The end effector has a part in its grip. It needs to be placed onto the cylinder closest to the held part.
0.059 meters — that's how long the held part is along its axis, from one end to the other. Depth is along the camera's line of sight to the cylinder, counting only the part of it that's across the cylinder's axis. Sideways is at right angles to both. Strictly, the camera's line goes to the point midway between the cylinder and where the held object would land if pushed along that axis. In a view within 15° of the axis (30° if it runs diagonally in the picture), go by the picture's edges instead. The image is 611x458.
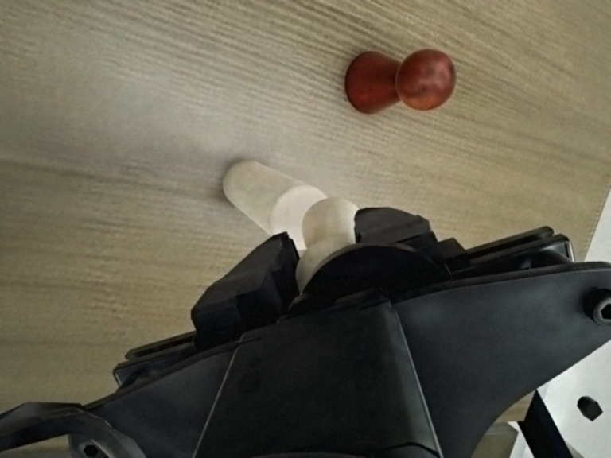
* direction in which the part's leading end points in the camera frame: [0.06, -0.27, 0.96]
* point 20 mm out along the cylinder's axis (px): (322, 231)
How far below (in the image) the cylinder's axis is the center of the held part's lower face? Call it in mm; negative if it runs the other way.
-3.1
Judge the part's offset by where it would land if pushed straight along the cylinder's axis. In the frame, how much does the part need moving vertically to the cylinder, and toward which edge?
3.1 mm, toward the bottom edge
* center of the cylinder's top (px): (303, 219)
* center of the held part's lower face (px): (333, 228)
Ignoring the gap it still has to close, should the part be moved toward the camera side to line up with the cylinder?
No
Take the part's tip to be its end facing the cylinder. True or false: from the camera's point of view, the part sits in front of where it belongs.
True
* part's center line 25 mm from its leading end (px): (333, 249)
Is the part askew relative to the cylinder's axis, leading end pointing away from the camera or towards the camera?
away
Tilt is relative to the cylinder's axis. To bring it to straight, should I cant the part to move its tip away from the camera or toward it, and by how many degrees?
Tip toward the camera, 23°
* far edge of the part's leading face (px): (358, 247)
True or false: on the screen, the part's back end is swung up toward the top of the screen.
False
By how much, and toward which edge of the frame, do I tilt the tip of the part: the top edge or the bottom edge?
14° toward the bottom edge
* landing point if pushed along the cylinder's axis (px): (304, 211)
